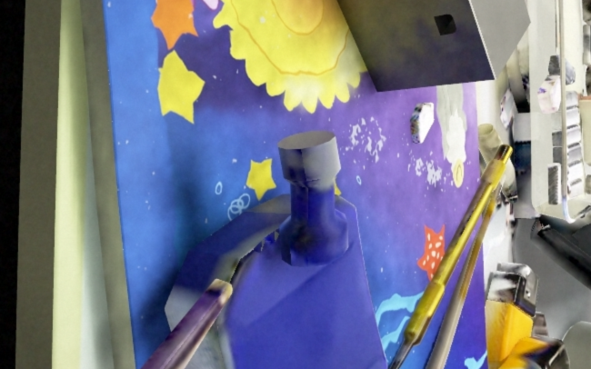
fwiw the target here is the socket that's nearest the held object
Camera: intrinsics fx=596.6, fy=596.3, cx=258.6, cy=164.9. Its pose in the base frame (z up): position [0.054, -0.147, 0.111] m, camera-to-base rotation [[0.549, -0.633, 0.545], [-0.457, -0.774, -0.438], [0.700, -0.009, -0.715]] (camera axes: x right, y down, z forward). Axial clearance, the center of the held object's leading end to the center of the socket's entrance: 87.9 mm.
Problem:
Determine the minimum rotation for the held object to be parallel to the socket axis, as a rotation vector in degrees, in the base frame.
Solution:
[0, -3, -1]
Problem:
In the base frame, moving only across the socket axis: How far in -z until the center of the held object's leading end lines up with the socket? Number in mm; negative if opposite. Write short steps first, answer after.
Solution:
Move right ≈ 3.4 mm, along [0.00, -0.79, 0.61]
Move away from the camera ≈ -4.9 mm, along [0.00, -0.61, -0.79]
z: 3.4 × 0.61 + -4.9 × -0.79 = 5.9 mm
Answer: -5.9
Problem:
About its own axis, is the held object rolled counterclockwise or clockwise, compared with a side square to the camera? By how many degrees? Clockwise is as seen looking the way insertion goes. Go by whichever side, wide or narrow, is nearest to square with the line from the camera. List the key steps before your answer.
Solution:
Across its leading end, its midline runs from (219, 280) to (234, 286)
Square to the camera, that would run from (218, 277) to (234, 289)
So it's rolled about 36° counterclockwise
Answer: 36° counterclockwise
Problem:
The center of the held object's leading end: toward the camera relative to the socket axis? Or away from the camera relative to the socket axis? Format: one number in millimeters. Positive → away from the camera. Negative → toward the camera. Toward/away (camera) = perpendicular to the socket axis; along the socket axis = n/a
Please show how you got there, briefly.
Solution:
Leading end at (226, 283), socket at (445, 24)
Gap along the axis ≈ 87.9 mm
Pushed straight in, it lands at (424, 29)
Its miss has a component of 16.5 px away from the camera
Scale that way ≈ 3.36 px/mm
Offset = 16.5 / 3.36 = 4.9 mm
Answer: 4.9
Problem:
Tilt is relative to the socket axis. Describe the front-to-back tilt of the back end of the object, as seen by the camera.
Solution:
Leaning toward the camera
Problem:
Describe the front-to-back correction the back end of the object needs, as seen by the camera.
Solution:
Leaning away from the camera
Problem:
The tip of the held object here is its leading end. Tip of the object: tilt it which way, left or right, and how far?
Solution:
2° to the right
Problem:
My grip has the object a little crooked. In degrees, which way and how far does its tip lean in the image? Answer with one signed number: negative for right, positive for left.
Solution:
2°
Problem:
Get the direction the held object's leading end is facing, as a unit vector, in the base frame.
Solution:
[1.00, 0.01, -0.05]
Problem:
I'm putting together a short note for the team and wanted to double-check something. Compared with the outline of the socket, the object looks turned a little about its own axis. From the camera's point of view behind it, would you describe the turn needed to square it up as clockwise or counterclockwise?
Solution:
Counterclockwise
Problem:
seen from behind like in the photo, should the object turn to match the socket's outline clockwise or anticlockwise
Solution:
anticlockwise
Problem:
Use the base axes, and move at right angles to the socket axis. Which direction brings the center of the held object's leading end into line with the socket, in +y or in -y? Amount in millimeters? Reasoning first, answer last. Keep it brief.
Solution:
Move right ≈ 3.4 mm, along [0.00, -0.79, 0.61]
Move away from the camera ≈ -4.9 mm, along [0.00, -0.61, -0.79]
y: 3.4 × -0.79 + -4.9 × -0.61 = 0.3 mm
Answer: 0.3 mm +y
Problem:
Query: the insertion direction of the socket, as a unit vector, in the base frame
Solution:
[1.00, 0.00, 0.00]
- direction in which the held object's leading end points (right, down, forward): [0.51, -0.64, 0.57]
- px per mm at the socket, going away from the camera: 3.5
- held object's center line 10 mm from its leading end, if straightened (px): (192, 327)
